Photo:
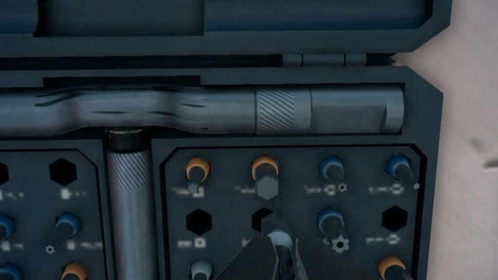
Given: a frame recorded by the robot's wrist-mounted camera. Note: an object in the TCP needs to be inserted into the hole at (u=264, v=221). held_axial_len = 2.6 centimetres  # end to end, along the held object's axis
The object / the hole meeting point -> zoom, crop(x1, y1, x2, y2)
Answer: crop(180, 90, 370, 280)
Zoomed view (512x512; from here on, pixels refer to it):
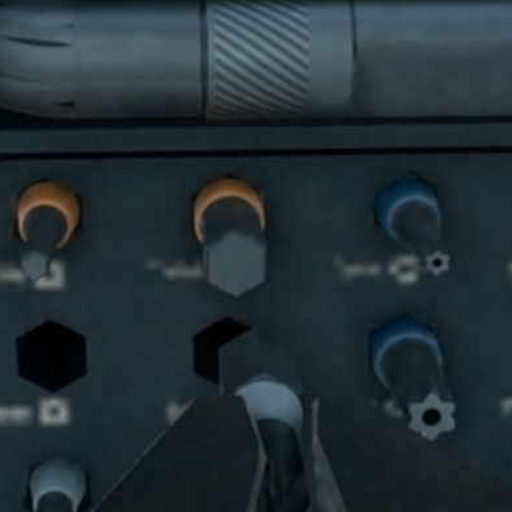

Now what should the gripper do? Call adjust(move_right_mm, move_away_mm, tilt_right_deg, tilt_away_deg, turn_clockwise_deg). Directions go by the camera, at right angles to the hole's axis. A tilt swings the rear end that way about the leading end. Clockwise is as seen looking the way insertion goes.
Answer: adjust(-2.4, 7.5, 0, -1, 0)

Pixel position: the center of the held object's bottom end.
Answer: (255, 363)

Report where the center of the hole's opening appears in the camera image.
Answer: (228, 353)

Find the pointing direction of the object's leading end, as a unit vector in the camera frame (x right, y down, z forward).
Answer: [-0.02, -0.27, 0.96]

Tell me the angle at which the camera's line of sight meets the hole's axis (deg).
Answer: 24.5°

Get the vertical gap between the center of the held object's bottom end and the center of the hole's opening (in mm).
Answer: 19 mm

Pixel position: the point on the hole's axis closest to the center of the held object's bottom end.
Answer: (239, 444)

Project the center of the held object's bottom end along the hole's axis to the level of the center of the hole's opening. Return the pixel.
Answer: (242, 282)

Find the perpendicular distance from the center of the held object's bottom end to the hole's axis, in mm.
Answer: 8 mm
